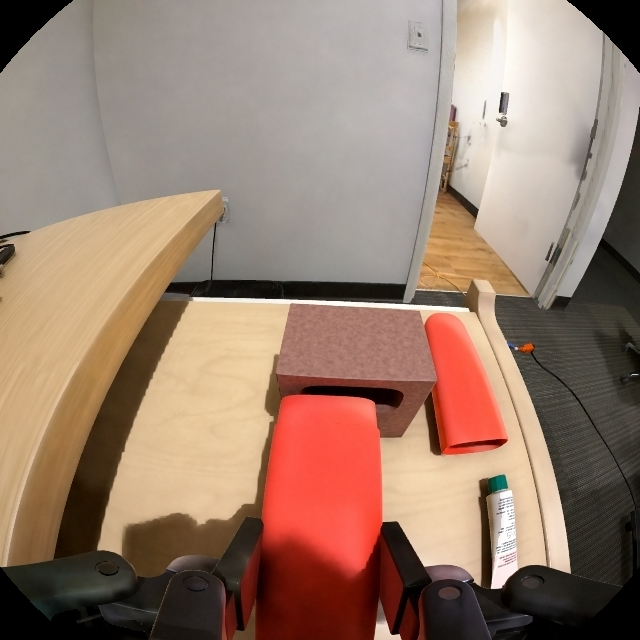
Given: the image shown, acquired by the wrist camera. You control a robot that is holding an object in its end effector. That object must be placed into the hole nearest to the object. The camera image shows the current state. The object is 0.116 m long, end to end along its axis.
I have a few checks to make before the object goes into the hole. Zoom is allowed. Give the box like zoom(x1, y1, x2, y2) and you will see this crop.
zoom(130, 260, 510, 640)
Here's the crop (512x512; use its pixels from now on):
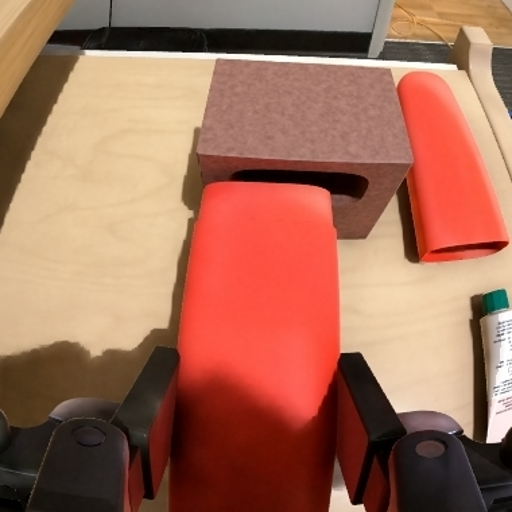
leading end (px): [266, 198]
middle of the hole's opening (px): [298, 189]
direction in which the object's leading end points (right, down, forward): [0.06, -0.62, 0.78]
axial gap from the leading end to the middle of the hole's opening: 4 mm
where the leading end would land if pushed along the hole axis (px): [267, 188]
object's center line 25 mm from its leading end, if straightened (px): [262, 271]
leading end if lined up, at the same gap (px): [298, 199]

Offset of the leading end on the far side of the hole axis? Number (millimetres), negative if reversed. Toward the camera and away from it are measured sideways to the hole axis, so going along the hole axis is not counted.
0

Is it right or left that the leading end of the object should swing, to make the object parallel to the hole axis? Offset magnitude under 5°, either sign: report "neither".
neither

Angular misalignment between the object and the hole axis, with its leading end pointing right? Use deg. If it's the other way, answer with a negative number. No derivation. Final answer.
-0.8

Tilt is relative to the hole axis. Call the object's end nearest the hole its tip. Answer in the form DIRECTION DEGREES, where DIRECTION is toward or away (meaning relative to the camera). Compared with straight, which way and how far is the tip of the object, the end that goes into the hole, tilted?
away 5.0

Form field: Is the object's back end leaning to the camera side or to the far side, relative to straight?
The back end leans 5.0° to the camera side.
